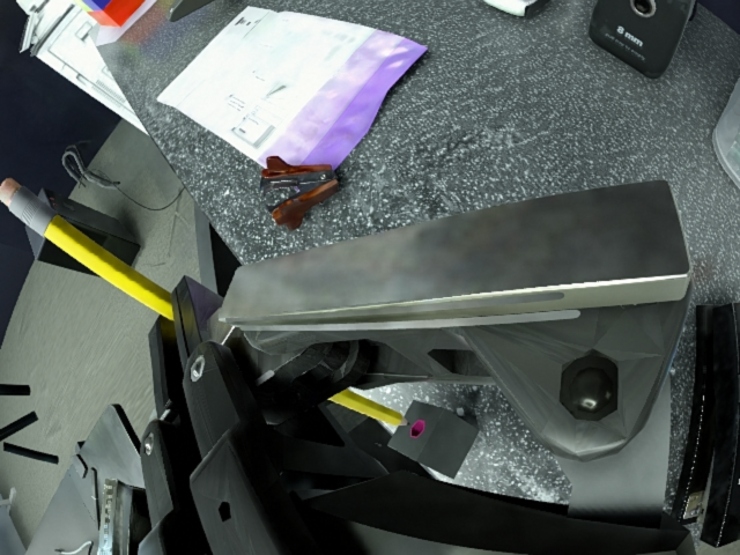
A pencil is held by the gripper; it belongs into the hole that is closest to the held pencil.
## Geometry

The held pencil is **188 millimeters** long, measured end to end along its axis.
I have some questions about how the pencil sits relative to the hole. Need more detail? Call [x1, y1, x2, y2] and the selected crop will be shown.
[330, 340, 450, 460]
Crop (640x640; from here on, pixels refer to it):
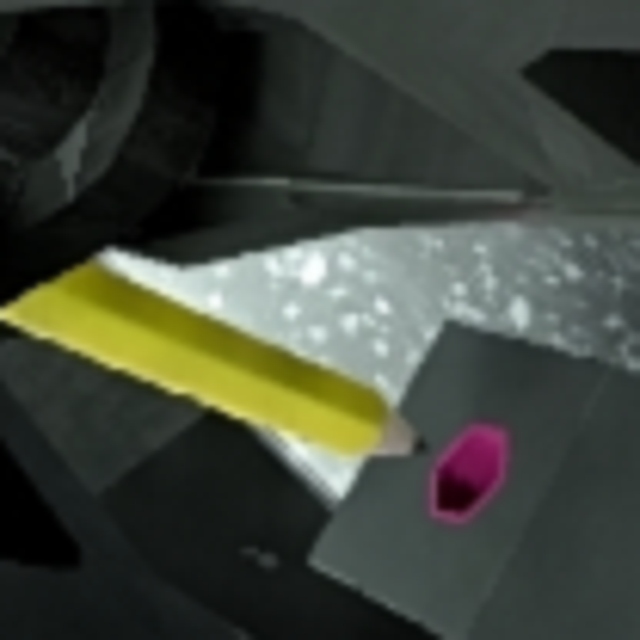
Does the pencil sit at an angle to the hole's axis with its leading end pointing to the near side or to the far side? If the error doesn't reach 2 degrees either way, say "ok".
far side
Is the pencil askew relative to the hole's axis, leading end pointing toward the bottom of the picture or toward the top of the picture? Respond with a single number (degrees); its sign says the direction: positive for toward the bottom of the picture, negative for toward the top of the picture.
-5
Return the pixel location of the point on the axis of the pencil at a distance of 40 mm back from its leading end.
(156, 338)
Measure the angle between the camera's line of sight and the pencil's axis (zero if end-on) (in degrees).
35 degrees
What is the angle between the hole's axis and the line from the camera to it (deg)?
55 degrees
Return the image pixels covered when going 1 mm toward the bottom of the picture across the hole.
10.3
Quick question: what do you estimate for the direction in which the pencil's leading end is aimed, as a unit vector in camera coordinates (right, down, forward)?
[0.62, 0.52, 0.59]
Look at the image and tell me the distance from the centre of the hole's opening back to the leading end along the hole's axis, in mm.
5.3 mm
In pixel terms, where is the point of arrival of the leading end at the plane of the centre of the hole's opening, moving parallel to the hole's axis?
(465, 472)
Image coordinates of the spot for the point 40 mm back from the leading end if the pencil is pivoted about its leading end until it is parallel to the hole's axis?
(95, 245)
